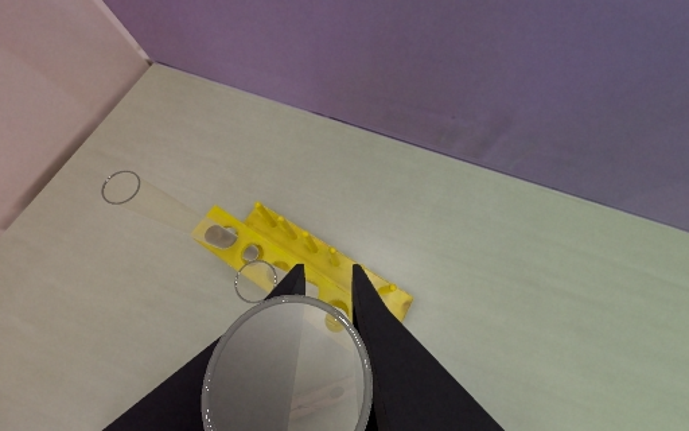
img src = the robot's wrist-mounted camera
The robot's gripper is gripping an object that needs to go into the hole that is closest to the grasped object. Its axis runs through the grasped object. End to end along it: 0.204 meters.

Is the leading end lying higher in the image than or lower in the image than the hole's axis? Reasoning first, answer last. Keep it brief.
Leading end at [336, 319], hole at [336, 312]
Gap along the axis ≈ 3.1 mm
Pushed straight in, it lands at [336, 319]
Its miss has a component of 6.6 px toward the bottom of the picture
Scale that way ≈ 1.22 px/mm
Offset = 6.6 / 1.22 = 5.4 mm
So: Lower
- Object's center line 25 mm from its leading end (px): [335, 320]
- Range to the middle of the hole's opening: 24.0 cm
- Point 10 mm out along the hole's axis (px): [336, 313]
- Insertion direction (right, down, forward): [0.00, 0.34, 0.94]
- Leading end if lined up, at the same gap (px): [336, 313]
